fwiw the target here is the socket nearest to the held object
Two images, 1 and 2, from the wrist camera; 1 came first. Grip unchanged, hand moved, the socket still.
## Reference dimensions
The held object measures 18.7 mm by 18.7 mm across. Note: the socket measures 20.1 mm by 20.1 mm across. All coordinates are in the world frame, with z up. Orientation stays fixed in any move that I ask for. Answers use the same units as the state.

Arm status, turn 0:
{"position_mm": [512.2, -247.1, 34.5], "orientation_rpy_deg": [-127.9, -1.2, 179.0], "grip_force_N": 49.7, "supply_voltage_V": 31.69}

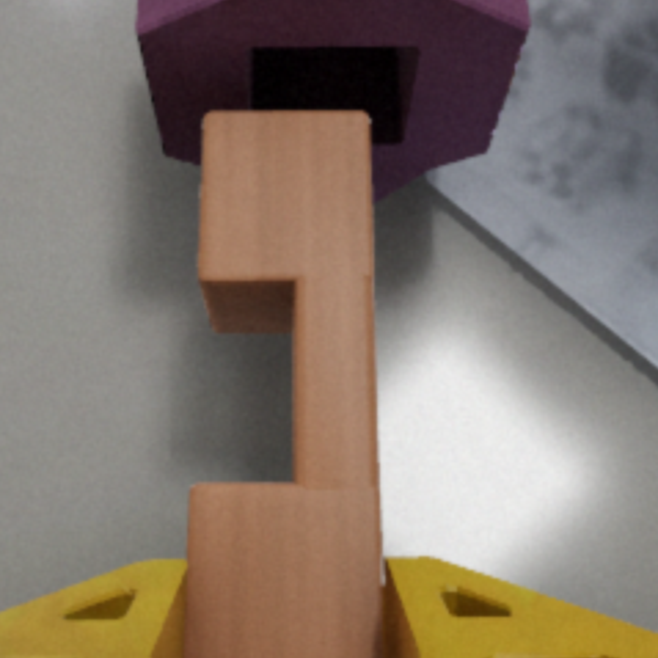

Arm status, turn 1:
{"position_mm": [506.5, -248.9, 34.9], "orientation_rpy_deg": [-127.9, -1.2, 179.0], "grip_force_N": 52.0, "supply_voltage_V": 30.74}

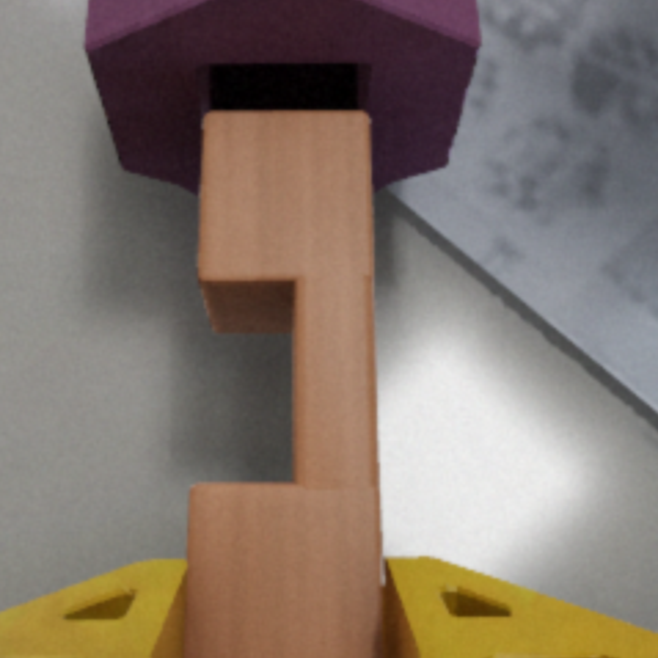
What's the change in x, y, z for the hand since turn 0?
[-5.7, -1.8, 0.4]
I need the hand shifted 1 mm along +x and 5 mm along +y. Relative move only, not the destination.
[1.0, 5.0, 0.0]
